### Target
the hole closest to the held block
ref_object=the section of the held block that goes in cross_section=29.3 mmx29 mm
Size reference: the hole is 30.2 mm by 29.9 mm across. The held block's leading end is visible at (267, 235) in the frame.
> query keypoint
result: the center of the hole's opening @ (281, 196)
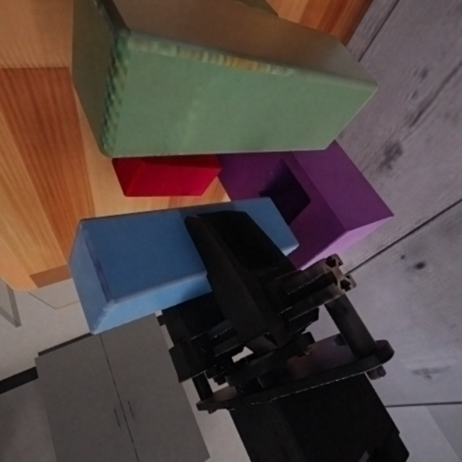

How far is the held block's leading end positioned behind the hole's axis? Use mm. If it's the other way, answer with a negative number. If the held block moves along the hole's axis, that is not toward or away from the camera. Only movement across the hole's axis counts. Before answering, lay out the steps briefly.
Leading end at (267, 235), hole at (281, 196)
Gap along the axis ≈ 19.6 mm
Pushed straight in, it lands at (294, 227)
Its miss has a component of 5.1 px toward the viewer
Scale that way ≈ 1.27 px/mm
Offset = 5.1 / 1.27 = 4.0 mm
So: -4.0
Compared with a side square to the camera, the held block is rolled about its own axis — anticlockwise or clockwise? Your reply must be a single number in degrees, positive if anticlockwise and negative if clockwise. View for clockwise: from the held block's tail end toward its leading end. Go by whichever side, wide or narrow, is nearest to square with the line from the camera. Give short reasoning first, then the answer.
Across its leading end, its midline runs from (254, 212) to (282, 259)
Square to the camera, that would run from (261, 207) to (274, 262)
So it's rolled about 22° anticlockwise
So: +22
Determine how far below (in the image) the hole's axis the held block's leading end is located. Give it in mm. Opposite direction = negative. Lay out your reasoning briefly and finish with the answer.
Leading end at (267, 235), hole at (281, 196)
Gap along the axis ≈ 19.6 mm
Pushed straight in, it lands at (294, 227)
Its miss has a component of 33.5 px toward the bottom of the picture
Scale that way ≈ 1.81 px/mm
Offset = 33.5 / 1.81 = 18.5 mm
So: +18.5
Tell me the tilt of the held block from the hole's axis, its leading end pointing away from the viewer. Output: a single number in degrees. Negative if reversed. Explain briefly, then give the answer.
If it were straight, the held block would be seen about 51° from end-on
It's seen about 42° from end-on
Its tail end leans 51 - 42 = 9° toward the viewer, so its leading end points away from the viewer
So: +9
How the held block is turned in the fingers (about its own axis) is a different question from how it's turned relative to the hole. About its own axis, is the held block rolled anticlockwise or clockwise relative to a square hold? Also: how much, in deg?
2° anticlockwise
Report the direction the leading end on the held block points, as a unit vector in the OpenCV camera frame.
[0.74, -0.15, 0.66]
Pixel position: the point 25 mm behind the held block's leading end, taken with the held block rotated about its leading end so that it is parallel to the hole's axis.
(227, 247)
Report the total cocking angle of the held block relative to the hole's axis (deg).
9
